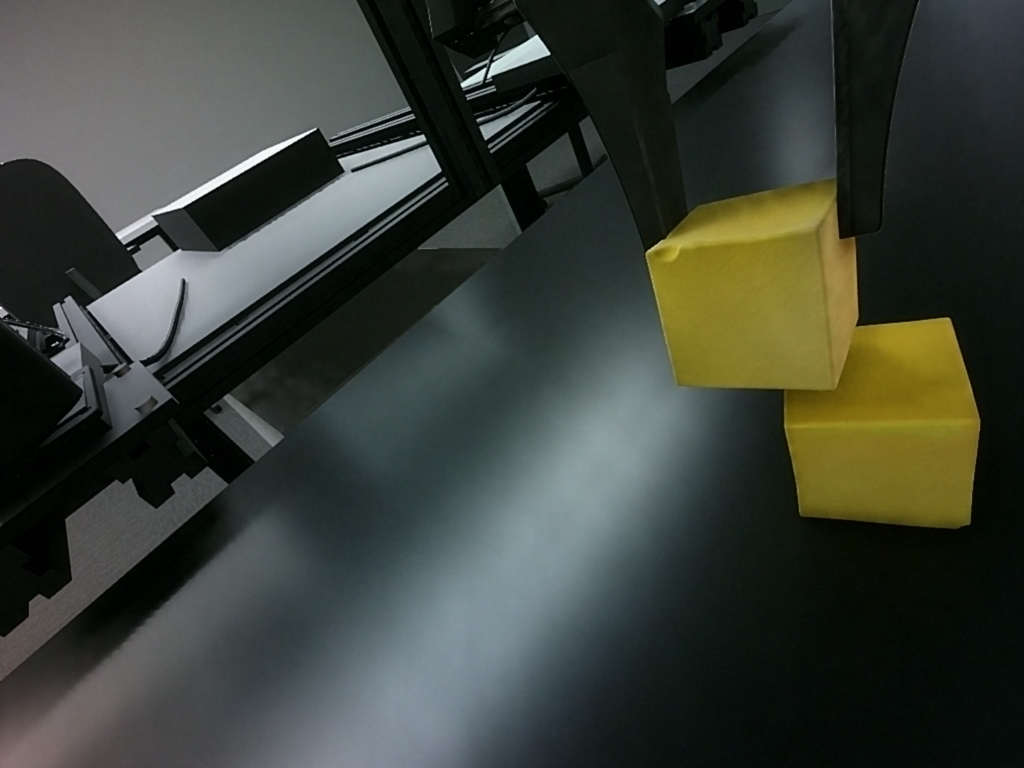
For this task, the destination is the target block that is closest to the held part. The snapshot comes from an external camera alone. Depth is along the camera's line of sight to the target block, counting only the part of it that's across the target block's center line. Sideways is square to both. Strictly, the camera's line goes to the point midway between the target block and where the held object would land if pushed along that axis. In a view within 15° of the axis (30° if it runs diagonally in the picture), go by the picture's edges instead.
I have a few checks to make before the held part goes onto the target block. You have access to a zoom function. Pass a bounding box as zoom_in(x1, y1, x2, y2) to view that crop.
zoom_in(484, 20, 1024, 560)
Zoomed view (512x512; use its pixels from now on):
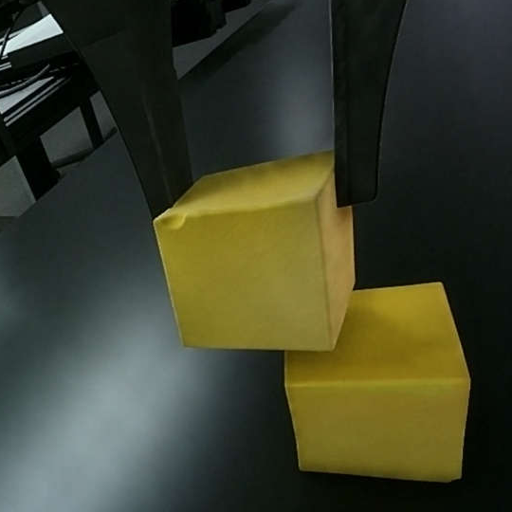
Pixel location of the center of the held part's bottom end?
x=268, y=315
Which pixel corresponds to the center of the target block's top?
x=364, y=330
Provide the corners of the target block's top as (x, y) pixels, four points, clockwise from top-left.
x=287, y=294, x=444, y=279, x=472, y=382, x=282, y=383
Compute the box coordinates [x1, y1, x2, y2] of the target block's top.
[282, 279, 472, 383]
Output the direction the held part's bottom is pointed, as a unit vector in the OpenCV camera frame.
[0.33, 0.85, 0.41]
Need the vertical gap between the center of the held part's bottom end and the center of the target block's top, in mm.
7.3 mm
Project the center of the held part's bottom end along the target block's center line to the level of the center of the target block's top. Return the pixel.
x=272, y=335
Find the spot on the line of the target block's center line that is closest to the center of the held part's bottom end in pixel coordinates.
x=363, y=307
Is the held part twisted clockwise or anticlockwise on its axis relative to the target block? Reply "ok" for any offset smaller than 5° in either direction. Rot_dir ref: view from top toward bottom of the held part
Clockwise
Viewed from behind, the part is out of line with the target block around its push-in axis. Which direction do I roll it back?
Counterclockwise
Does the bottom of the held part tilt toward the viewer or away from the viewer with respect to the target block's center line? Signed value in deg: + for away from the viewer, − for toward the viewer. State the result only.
-12
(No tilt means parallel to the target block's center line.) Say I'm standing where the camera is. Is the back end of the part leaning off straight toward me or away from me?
Away
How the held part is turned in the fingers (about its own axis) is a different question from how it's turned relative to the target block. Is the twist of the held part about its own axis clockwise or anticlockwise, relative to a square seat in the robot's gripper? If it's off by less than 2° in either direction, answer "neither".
Clockwise
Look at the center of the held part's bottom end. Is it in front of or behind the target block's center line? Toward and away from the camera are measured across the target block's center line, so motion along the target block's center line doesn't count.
Behind
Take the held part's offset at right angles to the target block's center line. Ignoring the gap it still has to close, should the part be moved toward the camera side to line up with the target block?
Yes
